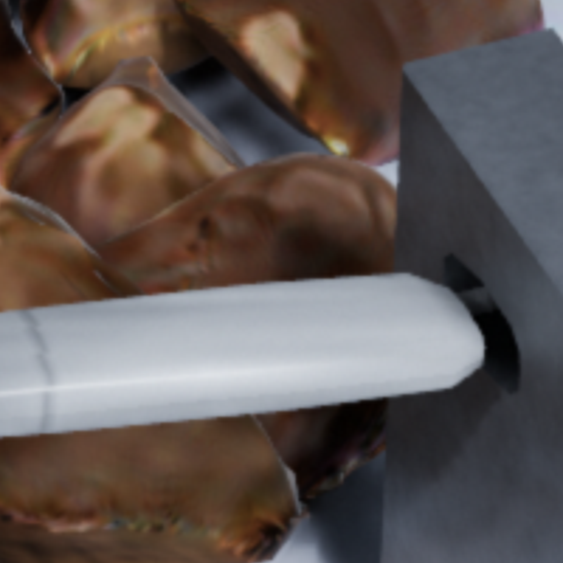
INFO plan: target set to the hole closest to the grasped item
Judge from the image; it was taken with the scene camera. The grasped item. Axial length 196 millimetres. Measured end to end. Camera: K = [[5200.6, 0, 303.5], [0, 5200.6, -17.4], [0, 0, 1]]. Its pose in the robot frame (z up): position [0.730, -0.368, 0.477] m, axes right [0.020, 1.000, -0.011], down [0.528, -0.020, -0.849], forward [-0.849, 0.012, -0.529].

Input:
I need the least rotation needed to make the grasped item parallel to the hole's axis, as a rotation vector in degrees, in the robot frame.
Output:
[8, 3, 2]

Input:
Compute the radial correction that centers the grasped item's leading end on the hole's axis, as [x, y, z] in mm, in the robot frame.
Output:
[-0.1, 0.0, -0.1]

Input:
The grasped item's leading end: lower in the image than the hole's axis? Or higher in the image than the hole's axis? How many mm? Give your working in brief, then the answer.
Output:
Leading end at x=469, y=326, hole at x=480, y=323
Gap along the axis ≈ 1.6 mm
Pushed straight in, it lands at x=481, y=323
Its miss has a component of 0.5 px toward the top of the picture
Scale that way ≈ 8.03 px/mm
Offset = 0.5 / 8.03 = 0.1 mm
So: Higher, 0.1 mm

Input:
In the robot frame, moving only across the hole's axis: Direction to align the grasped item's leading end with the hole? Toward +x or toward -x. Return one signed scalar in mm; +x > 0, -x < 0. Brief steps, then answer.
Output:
Move toward the bottom of the picture ≈ 0.1 mm, along [0.58, 0.23, -0.78]
Move away from the viewer ≈ 0.1 mm, along [-0.73, -0.29, -0.62]
x: 0.1 × 0.58 + 0.1 × -0.73 = 0.0 mm
So: 0.0

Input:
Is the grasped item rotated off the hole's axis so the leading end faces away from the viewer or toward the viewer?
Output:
Away

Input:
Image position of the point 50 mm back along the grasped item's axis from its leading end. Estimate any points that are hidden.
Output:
x=91, y=363

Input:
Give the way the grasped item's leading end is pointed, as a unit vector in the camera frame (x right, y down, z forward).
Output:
[0.93, -0.07, 0.37]

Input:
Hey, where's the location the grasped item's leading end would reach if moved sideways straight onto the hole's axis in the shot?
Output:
x=469, y=326

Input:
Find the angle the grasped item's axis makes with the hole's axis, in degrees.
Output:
9 deg
